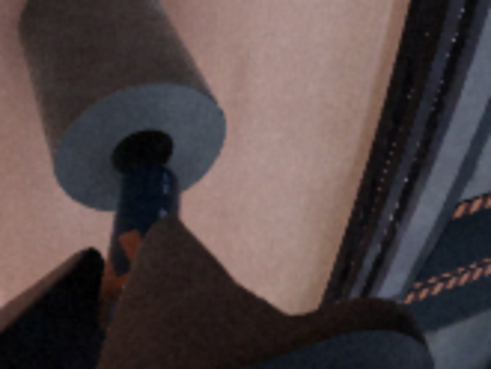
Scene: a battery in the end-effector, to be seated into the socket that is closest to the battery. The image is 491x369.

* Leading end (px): (150, 189)
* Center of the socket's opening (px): (142, 153)
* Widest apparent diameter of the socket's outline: 65 px
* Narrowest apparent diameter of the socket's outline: 43 px
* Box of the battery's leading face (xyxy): [120, 161, 180, 215]
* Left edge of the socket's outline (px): (112, 165)
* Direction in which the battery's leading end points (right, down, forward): [0.13, -0.43, 0.89]
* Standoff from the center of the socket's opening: 4.2 mm
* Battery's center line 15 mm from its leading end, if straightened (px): (169, 239)
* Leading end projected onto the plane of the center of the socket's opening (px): (145, 176)
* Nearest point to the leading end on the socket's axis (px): (147, 166)
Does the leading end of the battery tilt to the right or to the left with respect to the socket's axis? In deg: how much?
Right, 12°
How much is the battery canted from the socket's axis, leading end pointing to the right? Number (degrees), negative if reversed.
12
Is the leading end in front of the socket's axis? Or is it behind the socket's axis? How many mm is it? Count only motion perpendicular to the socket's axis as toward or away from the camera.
Behind, 7.9 mm
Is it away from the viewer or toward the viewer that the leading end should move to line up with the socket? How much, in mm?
Toward, 7.9 mm
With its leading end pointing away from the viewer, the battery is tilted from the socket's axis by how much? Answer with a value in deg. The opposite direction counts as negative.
27
